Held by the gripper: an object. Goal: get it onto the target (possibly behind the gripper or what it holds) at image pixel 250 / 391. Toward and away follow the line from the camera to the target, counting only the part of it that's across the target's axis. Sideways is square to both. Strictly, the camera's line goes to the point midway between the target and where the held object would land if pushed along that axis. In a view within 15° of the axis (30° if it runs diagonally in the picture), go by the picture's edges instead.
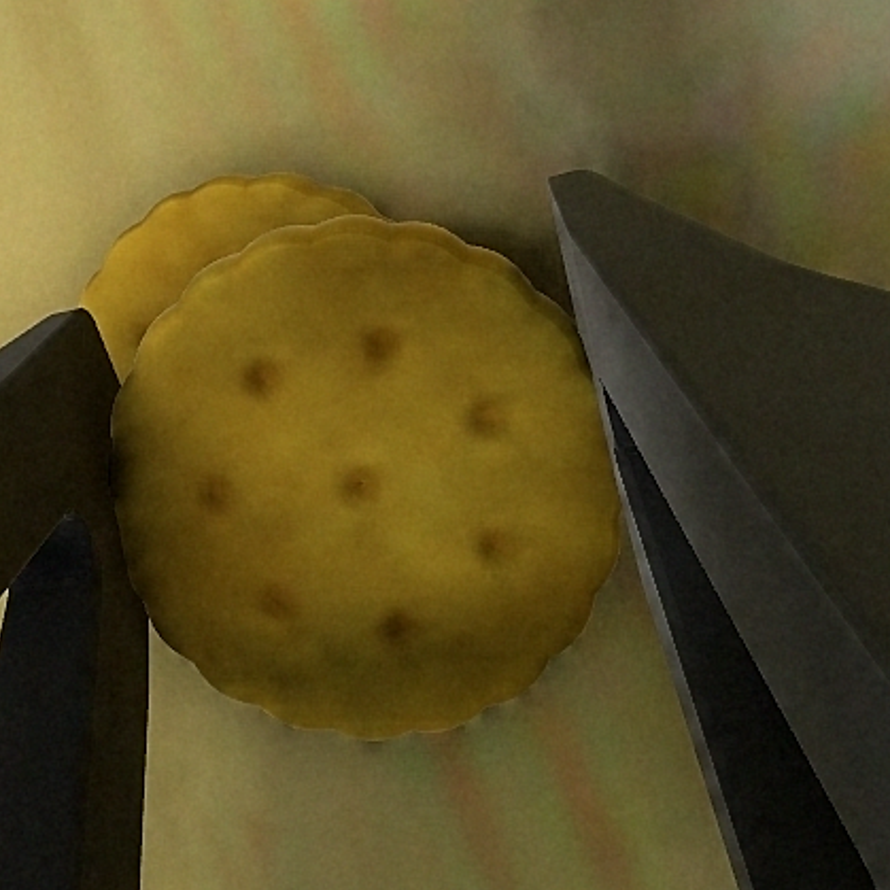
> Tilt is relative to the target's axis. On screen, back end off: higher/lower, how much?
Lower, 10.8°
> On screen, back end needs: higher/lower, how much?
Higher, 10.8°
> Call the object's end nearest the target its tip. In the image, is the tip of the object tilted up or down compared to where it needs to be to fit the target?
up
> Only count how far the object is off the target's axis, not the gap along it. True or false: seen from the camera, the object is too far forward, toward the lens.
True
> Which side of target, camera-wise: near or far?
Near.
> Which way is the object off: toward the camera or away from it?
Toward the camera, 9.4 mm.
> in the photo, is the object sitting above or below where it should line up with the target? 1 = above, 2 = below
2
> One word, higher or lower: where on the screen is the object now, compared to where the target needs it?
lower
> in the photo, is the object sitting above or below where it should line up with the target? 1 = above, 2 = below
2
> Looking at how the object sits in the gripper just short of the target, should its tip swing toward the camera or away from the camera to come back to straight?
Its tip should swing 10.2° toward the camera.
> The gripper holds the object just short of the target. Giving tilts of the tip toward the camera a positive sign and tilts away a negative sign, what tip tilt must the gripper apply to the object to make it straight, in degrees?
+10.2°
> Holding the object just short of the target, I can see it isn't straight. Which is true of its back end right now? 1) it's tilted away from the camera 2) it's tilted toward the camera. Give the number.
2
